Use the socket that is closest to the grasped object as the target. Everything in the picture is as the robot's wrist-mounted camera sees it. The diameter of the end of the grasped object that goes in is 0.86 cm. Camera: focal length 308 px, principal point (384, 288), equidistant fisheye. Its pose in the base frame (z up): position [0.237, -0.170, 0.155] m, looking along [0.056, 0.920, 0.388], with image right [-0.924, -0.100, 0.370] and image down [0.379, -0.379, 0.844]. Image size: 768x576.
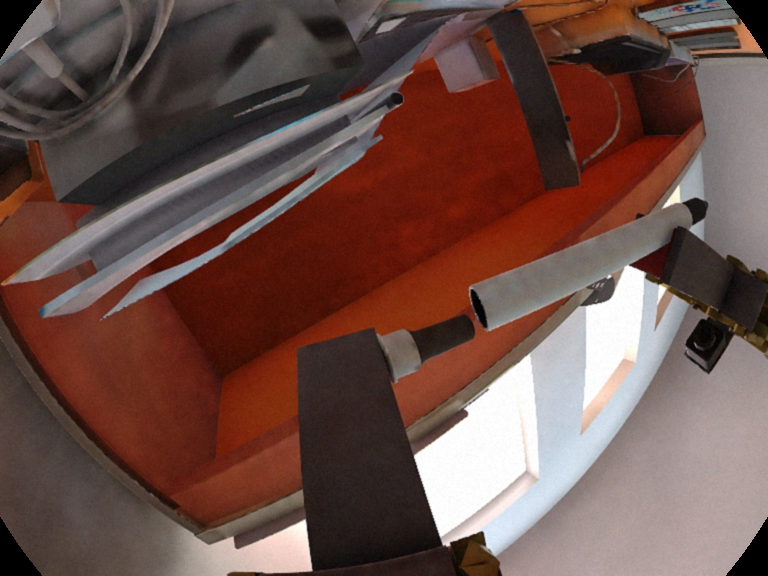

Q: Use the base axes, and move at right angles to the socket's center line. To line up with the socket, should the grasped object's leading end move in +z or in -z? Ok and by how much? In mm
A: -z, 3.1 mm

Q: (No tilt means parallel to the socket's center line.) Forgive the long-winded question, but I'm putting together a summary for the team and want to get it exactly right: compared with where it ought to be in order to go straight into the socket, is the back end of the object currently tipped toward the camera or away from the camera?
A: Toward

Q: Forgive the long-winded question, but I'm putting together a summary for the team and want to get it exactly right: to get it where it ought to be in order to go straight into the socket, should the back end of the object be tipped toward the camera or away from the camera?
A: Away

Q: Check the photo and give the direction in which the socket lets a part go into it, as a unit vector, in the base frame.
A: [-1.00, 0.00, 0.03]

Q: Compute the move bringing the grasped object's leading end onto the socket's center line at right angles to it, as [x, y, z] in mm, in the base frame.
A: [-0.1, 2.4, -3.1]

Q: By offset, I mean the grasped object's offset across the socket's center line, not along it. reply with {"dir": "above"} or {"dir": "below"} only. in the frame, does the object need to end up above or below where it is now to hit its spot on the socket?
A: {"dir": "above"}

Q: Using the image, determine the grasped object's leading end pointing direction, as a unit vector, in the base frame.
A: [-0.97, 0.20, 0.16]

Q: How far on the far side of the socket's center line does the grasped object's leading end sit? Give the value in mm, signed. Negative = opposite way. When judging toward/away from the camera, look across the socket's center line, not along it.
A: -0.2

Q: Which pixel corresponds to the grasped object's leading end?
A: (469, 326)

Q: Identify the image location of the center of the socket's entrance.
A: (478, 308)

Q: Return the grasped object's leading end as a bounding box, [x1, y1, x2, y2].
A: [462, 313, 476, 338]

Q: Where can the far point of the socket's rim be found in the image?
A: (474, 310)

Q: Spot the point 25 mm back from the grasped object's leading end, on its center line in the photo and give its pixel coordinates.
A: (392, 356)

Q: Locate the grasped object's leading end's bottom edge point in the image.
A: (473, 338)

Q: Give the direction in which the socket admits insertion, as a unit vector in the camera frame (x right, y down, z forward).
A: [0.93, -0.36, -0.04]

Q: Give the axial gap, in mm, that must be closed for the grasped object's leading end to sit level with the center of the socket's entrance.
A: 4.8 mm

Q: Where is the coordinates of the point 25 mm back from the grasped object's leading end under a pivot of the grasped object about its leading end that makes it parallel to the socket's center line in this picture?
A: (391, 355)

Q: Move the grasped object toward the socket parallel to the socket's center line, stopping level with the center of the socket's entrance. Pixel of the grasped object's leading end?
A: (483, 320)

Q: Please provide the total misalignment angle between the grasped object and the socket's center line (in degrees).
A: 13.7 degrees
